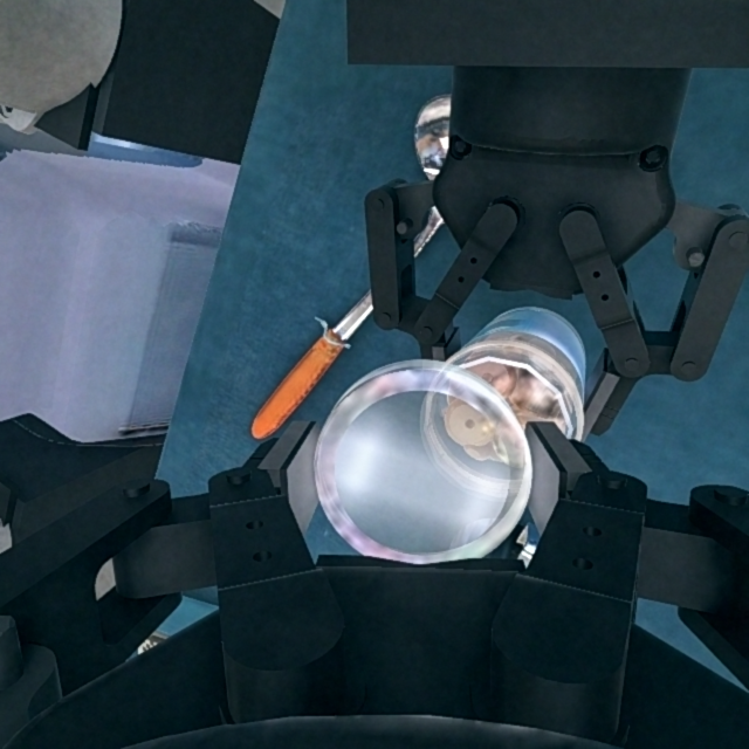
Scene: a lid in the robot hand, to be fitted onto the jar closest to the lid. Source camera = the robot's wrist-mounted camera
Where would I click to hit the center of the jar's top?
[492, 429]
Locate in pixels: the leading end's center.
[421, 459]
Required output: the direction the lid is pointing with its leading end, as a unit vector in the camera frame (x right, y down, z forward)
[0.10, -0.20, 0.97]
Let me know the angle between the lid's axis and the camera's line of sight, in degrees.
20.4°
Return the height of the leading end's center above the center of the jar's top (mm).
41.4 mm
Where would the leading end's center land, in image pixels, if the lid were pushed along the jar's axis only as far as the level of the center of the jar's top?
[454, 415]
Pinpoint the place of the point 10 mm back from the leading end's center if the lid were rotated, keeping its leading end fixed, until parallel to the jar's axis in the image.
[410, 474]
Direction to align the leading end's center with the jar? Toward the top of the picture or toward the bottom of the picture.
Down
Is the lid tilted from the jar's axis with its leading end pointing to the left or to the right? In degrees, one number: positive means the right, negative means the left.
-15.0
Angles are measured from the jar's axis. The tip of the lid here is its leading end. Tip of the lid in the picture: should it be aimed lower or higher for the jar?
higher
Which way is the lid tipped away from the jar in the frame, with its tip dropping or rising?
dropping
